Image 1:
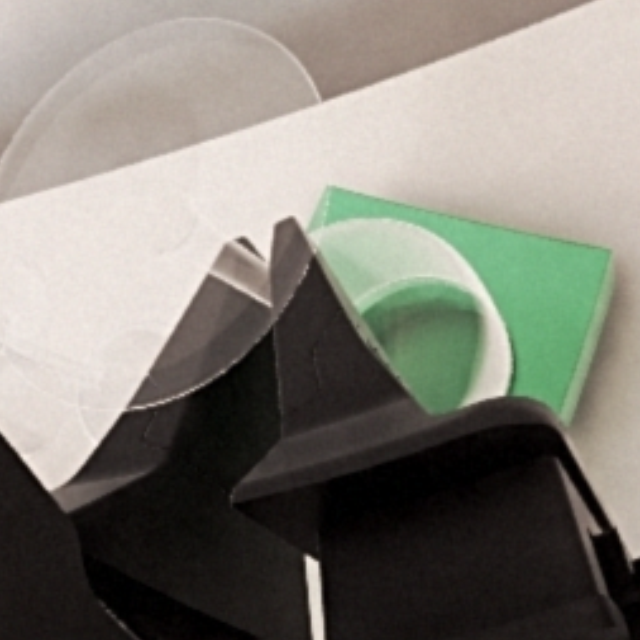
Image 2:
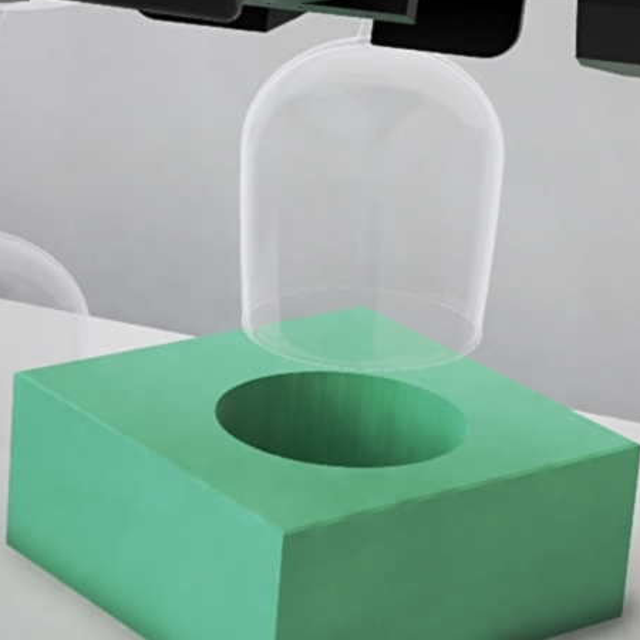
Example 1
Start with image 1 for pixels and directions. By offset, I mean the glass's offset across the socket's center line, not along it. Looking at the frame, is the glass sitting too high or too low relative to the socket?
Too low
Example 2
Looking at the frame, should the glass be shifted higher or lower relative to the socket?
Higher
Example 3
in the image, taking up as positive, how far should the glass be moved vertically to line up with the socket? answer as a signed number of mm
+3 mm
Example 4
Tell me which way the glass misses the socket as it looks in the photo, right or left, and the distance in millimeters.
Right, 4 millimeters
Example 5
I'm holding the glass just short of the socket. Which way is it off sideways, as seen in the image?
Right.
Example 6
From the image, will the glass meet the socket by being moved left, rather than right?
Yes
